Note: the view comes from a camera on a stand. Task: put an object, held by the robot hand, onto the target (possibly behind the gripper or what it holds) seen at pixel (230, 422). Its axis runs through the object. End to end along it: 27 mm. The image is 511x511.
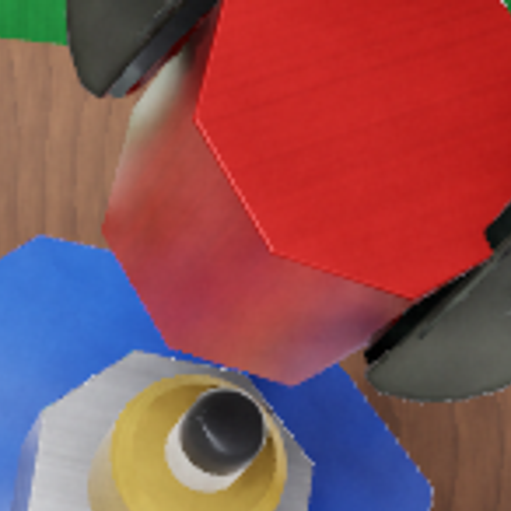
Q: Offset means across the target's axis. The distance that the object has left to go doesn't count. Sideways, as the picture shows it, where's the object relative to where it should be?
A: Too far left
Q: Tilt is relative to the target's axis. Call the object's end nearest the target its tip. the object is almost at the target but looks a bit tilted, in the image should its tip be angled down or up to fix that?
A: its tip should be angled down.
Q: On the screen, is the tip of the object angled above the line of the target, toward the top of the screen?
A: Yes
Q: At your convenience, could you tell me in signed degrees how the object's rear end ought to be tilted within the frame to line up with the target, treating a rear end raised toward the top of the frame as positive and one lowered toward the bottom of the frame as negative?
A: +6°
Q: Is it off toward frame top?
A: Yes
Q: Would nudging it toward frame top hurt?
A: Yes
